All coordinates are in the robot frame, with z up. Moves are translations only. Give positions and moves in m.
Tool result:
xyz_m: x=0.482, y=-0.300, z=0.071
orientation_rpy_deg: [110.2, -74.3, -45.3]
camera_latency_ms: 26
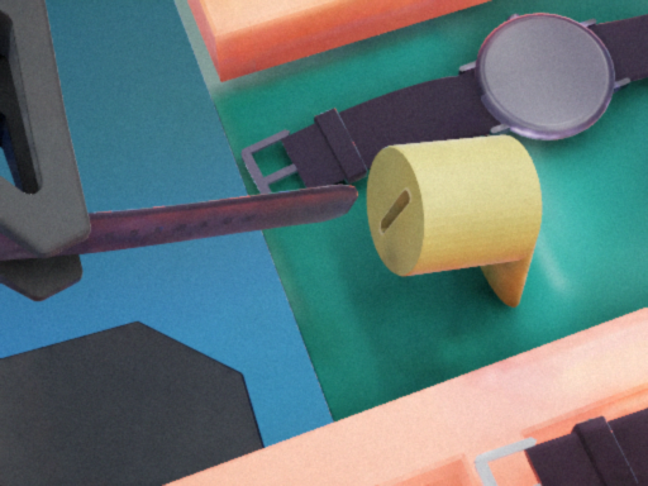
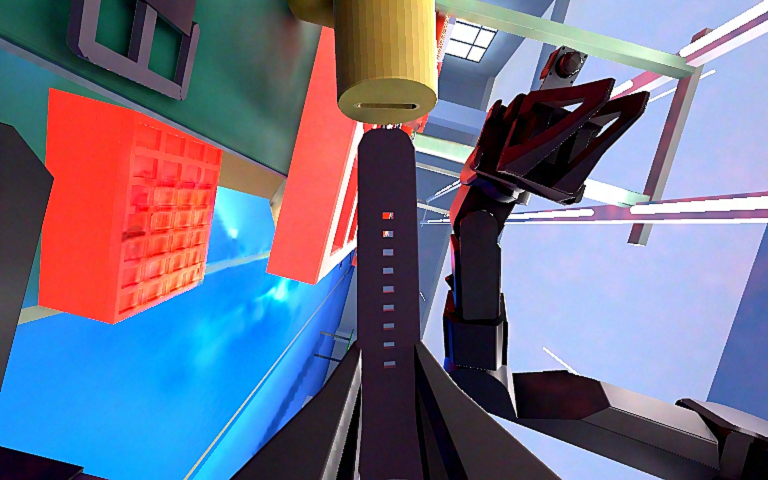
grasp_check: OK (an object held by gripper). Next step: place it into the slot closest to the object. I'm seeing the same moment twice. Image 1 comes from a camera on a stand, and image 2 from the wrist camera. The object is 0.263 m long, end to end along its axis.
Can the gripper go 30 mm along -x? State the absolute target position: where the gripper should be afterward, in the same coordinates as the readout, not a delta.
x=0.452, y=-0.300, z=0.071
